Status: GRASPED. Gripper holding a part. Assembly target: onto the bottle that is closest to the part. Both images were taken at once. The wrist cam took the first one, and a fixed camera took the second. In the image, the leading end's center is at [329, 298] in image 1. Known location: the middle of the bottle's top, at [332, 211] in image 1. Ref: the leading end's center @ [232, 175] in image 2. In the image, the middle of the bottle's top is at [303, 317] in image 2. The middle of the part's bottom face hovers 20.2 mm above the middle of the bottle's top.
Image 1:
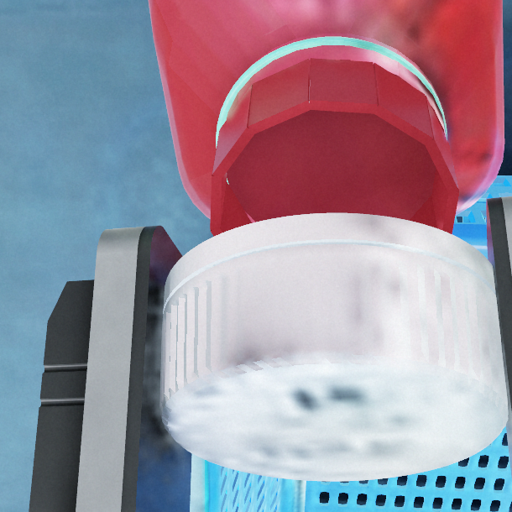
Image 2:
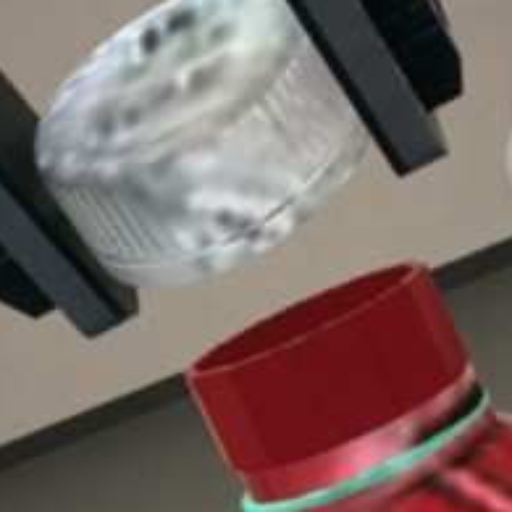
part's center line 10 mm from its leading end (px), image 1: [331, 375]
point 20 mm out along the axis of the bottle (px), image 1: [333, 299]
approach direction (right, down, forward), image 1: [0.07, -0.53, 0.84]
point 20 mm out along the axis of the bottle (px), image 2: [236, 175]
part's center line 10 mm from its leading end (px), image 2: [192, 115]
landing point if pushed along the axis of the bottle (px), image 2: [300, 318]
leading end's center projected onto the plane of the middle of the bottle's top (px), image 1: [328, 210]

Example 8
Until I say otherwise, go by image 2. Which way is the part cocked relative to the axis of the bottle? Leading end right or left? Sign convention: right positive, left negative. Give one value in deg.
8

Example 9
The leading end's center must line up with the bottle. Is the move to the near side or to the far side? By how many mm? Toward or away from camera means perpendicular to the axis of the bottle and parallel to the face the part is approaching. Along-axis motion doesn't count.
0.4 mm to the near side

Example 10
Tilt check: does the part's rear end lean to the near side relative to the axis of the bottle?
yes

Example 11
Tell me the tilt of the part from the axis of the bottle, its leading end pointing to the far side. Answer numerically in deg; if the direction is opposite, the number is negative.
25
